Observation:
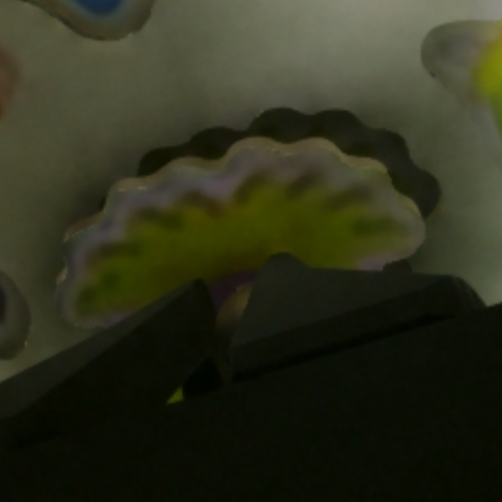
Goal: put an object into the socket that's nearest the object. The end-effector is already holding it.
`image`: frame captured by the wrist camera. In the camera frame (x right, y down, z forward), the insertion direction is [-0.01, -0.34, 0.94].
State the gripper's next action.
Swing the object's tail end 3° to the left and 10° nearer to the camera, pivoting on its leading end. Move the object 4.0 mm to the right and 0.6 mm nearer to the camera. Then slide it straight in.
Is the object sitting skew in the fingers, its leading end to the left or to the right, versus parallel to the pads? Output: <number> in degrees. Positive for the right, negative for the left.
0
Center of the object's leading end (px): (245, 288)
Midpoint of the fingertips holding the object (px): (250, 303)
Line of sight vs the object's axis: 35°
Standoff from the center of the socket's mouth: 7.0 mm
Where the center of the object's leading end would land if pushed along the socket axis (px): (245, 270)
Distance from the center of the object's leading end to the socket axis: 4.1 mm
